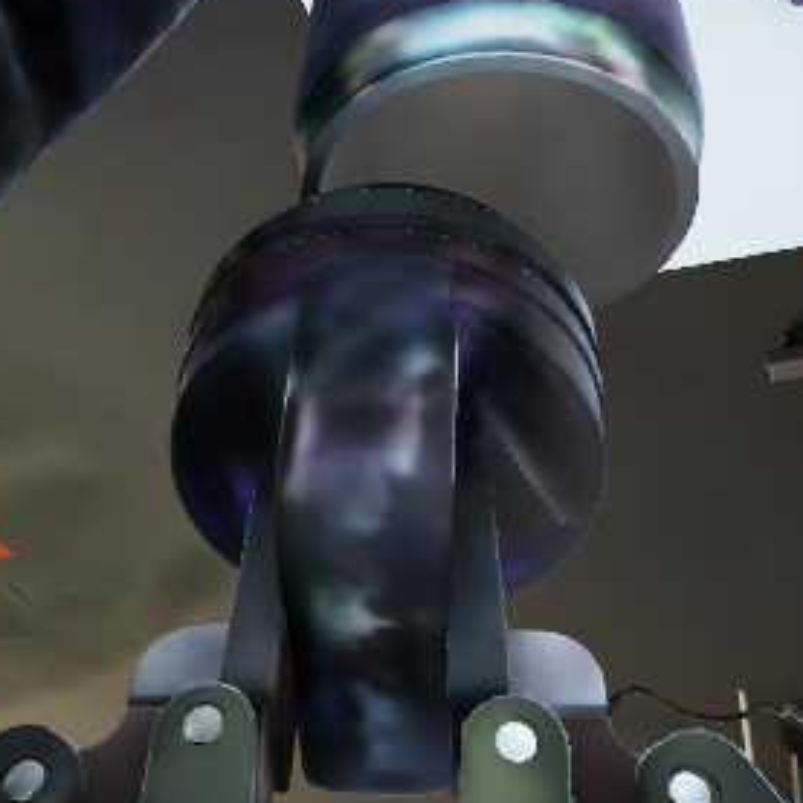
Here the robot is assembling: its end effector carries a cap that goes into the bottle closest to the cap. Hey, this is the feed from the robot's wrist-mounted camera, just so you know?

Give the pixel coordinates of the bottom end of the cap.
(394, 332)
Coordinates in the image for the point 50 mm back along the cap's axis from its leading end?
(380, 537)
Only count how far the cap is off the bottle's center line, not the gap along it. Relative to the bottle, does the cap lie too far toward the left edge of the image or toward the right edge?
It lies too far toward the left edge.
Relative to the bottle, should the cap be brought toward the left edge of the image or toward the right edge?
It should be brought toward the right edge.
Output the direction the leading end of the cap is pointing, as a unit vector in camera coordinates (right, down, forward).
[0.06, -0.48, 0.88]
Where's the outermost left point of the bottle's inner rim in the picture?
(318, 203)
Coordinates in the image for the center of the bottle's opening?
(496, 208)
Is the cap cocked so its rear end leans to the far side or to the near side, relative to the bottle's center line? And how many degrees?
Near side, 15°
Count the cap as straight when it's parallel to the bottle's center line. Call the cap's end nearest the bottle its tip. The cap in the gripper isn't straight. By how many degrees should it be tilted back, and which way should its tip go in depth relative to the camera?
15°, tip toward the camera
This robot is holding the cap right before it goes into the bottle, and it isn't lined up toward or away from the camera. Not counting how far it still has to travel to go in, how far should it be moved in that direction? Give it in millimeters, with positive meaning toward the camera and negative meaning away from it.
+18.8 mm
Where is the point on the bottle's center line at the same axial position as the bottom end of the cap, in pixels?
(497, 274)
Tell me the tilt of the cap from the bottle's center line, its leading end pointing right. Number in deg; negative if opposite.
-1
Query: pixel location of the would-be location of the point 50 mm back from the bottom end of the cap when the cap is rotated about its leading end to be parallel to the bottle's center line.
(378, 582)
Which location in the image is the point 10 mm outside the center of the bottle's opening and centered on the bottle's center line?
(497, 246)
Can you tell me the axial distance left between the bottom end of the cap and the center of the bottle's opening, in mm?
16.9 mm
